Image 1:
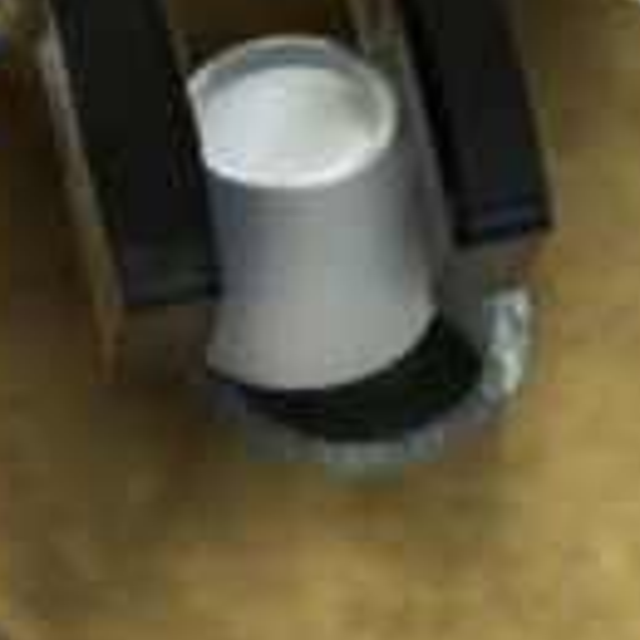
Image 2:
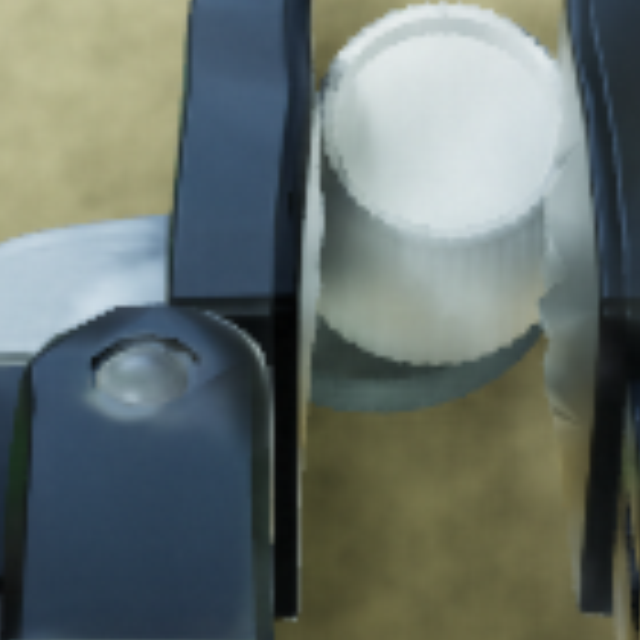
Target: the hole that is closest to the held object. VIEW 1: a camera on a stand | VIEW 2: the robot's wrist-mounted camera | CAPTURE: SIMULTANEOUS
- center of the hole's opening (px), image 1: (353, 322)
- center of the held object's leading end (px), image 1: (305, 300)
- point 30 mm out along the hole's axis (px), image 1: (355, 80)
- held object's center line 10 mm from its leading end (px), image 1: (296, 195)
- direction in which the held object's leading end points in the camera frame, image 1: [-0.03, 0.71, 0.70]
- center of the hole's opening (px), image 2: (378, 250)
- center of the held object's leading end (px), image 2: (431, 231)
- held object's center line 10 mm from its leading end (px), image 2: (437, 176)
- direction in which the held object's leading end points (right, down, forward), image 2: [-0.08, 0.45, 0.89]
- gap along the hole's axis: 0.0032 m
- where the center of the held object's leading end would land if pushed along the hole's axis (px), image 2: (429, 259)
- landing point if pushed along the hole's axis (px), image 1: (305, 324)
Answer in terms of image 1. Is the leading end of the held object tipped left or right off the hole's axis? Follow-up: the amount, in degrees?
3° right
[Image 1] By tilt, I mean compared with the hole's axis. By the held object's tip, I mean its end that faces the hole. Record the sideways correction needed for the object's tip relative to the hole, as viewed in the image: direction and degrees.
Left, 3°
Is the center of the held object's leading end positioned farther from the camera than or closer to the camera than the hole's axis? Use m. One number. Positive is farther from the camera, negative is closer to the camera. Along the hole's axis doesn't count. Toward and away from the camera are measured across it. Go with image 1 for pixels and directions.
-0.0002
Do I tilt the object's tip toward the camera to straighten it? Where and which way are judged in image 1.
No.
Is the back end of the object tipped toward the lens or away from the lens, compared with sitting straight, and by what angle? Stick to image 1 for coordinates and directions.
Away from the lens, 13°
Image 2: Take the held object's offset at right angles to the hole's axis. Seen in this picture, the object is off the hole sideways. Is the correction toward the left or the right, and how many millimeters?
Toward the left, 3.3 mm
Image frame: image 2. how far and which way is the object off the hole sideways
3.3 mm right
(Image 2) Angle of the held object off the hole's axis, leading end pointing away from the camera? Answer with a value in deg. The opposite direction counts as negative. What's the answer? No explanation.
14
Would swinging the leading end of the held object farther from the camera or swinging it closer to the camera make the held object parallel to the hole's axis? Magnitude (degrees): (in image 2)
14° closer
